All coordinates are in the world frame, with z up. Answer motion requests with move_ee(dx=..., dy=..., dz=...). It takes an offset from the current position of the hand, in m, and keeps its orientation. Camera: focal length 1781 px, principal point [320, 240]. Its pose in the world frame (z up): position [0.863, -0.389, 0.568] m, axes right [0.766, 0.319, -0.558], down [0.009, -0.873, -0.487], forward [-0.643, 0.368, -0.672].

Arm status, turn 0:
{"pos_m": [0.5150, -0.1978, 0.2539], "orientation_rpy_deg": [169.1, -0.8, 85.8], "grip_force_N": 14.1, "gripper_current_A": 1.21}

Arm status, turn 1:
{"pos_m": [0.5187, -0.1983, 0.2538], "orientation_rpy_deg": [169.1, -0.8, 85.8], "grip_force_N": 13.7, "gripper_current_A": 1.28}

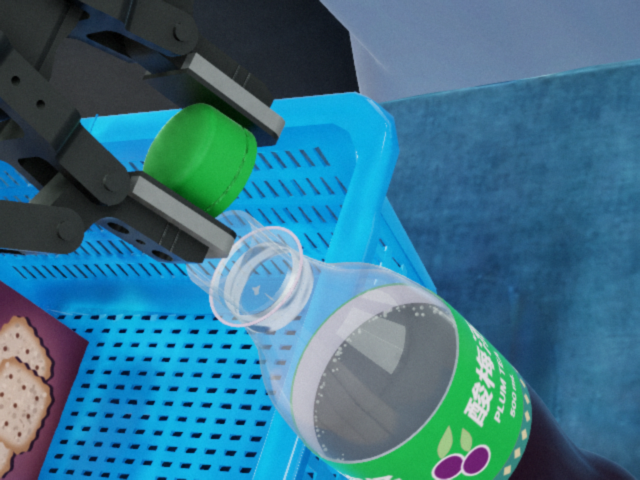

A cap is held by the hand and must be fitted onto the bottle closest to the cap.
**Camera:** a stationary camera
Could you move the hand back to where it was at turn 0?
move_ee(dx=-0.0037, dy=0.0005, dz=0.0001)

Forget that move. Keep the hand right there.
move_ee(dx=0.0000, dy=0.0000, dz=0.0000)

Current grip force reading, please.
13.7 N

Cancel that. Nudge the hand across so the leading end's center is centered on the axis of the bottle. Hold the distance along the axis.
move_ee(dx=-0.0009, dy=-0.0167, dz=0.0000)
